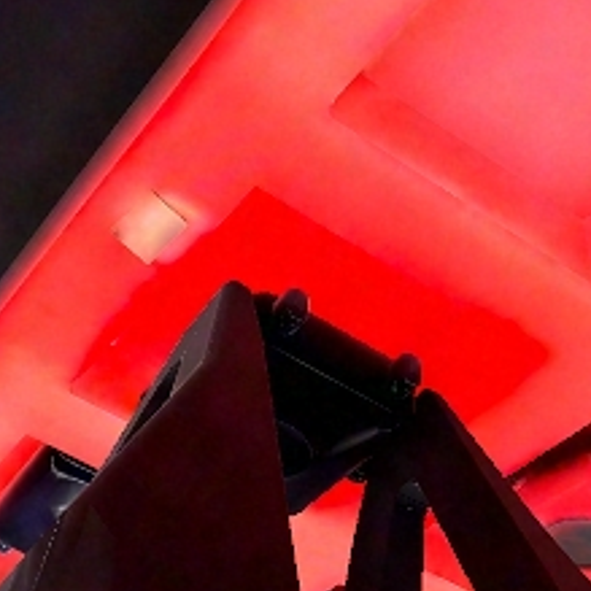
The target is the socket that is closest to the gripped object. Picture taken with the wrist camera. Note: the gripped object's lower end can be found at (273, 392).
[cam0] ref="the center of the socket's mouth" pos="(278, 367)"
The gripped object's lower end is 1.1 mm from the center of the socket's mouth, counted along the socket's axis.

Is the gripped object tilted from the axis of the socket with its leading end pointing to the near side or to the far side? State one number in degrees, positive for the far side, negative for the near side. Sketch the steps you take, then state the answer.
If it were straight, the gripped object would be seen about 52° from end-on
It's seen about 51° from end-on
Its back end leans 52 - 51 = 1° to the near side, so its leading end points to the far side
Final answer: 1
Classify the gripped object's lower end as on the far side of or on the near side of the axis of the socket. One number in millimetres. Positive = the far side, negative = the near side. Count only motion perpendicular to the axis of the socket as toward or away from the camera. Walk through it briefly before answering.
Leading end at (273, 392), socket at (278, 367)
Gap along the axis ≈ 1.1 mm
Pushed straight in, it lands at (274, 387)
Its miss has a component of 20.5 px to the far side
Scale that way ≈ 3.94 px/mm
Offset = 20.5 / 3.94 = 5.2 mm
Final answer: 5.2
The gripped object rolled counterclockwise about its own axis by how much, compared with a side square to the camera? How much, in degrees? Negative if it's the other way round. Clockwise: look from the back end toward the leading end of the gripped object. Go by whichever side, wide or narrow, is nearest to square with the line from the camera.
-26
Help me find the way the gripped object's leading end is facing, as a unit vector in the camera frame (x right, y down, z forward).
[0.08, -0.54, 0.84]
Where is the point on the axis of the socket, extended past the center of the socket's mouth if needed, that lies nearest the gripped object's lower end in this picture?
(276, 372)
